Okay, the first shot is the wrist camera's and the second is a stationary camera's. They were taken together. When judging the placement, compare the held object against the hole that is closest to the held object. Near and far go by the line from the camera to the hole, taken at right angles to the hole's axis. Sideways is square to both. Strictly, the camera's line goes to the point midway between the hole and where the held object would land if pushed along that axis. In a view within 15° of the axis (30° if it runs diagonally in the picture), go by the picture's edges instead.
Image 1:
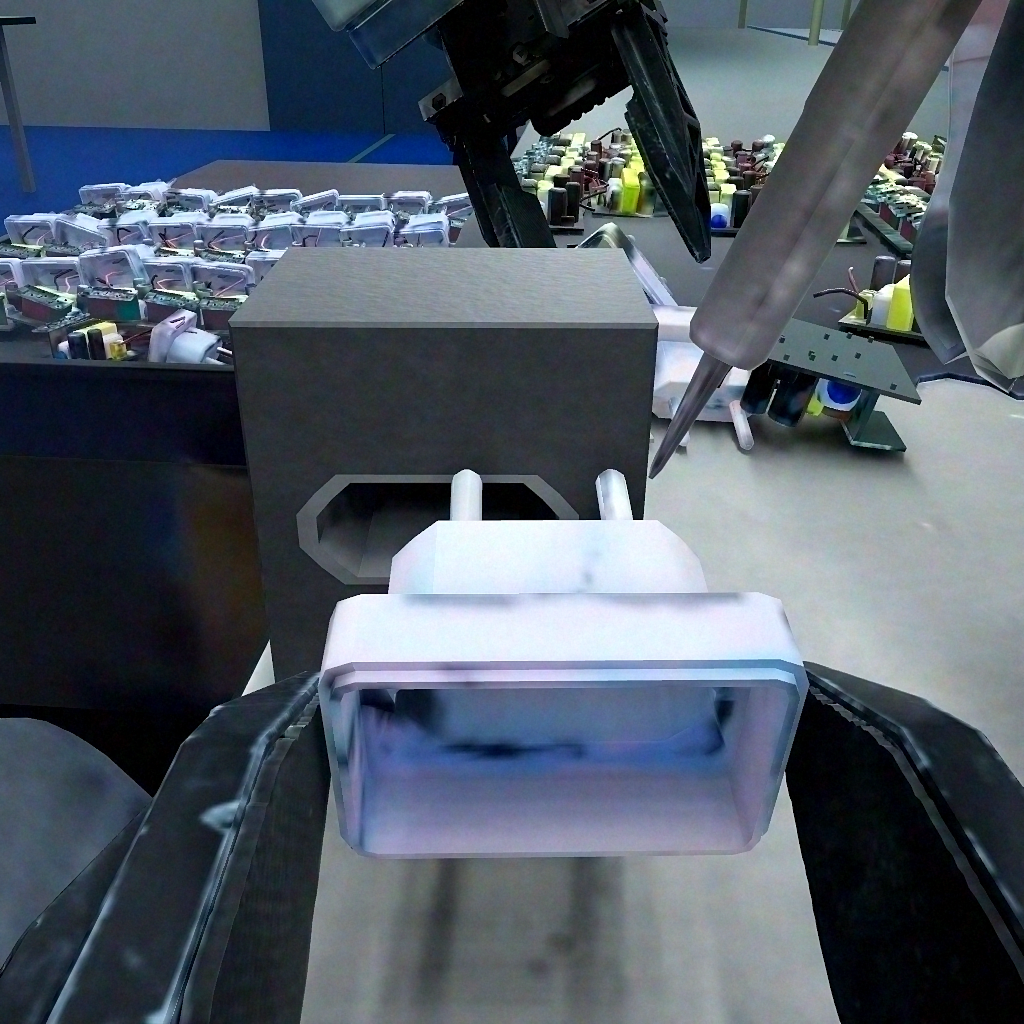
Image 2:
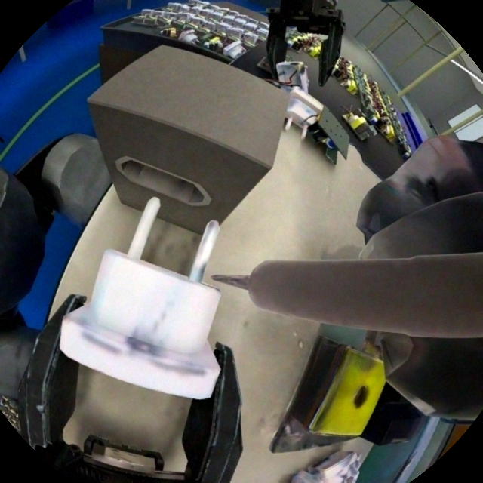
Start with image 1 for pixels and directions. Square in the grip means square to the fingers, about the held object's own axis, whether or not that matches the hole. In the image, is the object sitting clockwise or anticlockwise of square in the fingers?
anticlockwise
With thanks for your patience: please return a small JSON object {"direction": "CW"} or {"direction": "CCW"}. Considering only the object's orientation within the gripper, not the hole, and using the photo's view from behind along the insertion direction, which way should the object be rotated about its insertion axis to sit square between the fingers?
{"direction": "CW"}
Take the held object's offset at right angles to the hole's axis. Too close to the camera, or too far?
Too close.
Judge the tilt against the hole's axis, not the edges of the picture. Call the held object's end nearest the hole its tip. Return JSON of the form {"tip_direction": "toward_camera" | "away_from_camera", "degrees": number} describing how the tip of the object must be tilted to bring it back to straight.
{"tip_direction": "away_from_camera", "degrees": 10}
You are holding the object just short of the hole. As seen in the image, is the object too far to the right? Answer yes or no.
Yes
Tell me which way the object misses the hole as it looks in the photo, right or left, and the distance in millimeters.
Right, 14 millimeters
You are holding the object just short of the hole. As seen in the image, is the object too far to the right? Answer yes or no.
Yes
